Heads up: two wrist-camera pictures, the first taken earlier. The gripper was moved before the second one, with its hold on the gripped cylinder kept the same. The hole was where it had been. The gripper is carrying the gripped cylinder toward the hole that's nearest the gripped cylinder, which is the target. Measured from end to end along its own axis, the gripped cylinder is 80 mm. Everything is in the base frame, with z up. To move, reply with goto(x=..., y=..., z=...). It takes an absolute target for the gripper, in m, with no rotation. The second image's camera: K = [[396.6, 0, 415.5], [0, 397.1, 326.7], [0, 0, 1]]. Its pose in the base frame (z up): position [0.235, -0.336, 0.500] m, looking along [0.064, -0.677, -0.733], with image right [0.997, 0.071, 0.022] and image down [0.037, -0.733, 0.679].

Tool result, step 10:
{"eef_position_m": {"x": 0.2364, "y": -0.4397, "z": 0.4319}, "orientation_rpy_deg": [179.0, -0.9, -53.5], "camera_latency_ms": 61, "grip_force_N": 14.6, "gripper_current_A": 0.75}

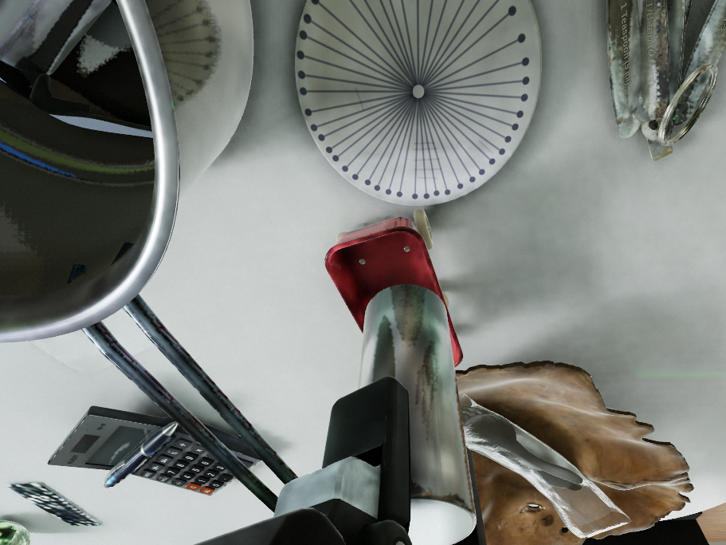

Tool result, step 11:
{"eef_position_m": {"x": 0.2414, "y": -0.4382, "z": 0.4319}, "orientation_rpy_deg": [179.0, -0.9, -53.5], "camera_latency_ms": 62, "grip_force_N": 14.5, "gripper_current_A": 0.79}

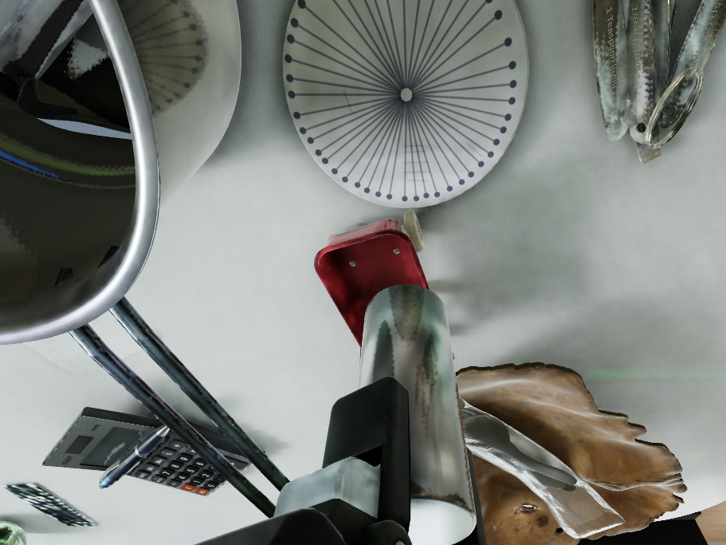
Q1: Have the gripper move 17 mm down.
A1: goto(x=0.2414, y=-0.4382, z=0.4149)
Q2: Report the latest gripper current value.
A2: 0.79 A
